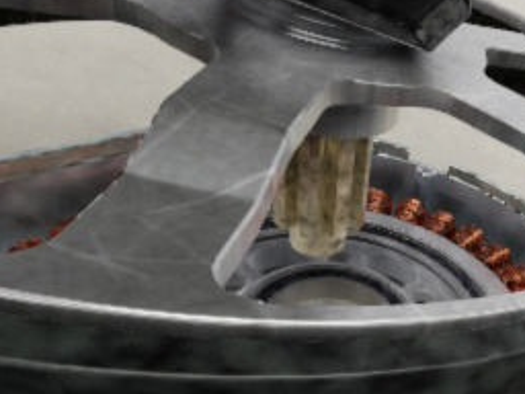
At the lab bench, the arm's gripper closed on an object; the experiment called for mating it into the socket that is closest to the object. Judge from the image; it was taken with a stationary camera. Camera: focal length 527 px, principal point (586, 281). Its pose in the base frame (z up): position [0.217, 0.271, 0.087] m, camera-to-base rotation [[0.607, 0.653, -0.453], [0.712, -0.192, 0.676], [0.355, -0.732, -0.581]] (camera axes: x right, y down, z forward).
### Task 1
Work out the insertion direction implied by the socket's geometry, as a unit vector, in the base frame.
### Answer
[0.00, 0.00, -1.00]

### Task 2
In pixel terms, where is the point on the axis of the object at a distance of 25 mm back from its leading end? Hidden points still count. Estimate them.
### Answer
(327, 48)

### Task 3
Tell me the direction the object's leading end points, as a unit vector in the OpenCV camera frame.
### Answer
[-0.33, 0.74, 0.58]

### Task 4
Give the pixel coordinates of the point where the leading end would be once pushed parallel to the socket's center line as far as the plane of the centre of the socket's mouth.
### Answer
(313, 295)

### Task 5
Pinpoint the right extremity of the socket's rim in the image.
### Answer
(390, 319)

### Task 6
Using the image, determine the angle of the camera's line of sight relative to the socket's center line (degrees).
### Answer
43.9°

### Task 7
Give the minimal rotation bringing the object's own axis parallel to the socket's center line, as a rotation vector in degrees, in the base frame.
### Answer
[-1, 1, 0]

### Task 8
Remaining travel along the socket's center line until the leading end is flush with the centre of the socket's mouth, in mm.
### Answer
9.5 mm

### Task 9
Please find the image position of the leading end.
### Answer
(317, 242)

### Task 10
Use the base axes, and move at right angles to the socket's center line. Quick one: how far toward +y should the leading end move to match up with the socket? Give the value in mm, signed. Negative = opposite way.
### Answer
+0.8

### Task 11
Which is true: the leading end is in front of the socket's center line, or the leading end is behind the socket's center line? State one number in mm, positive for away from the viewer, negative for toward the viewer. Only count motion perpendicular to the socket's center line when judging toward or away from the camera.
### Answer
+3.9

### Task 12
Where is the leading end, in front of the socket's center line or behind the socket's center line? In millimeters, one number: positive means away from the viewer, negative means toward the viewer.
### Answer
+3.9

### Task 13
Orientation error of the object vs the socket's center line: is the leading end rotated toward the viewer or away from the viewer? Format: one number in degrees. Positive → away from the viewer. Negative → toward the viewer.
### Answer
-1.0

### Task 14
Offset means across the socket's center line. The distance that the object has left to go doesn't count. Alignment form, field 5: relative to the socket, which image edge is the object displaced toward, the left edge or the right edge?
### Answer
Left edge

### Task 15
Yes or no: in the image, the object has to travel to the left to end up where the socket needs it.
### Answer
No

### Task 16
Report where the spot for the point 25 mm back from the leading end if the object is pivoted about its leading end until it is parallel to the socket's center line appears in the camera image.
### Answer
(331, 51)

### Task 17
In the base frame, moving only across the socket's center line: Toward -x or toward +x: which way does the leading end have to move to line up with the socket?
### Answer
+x
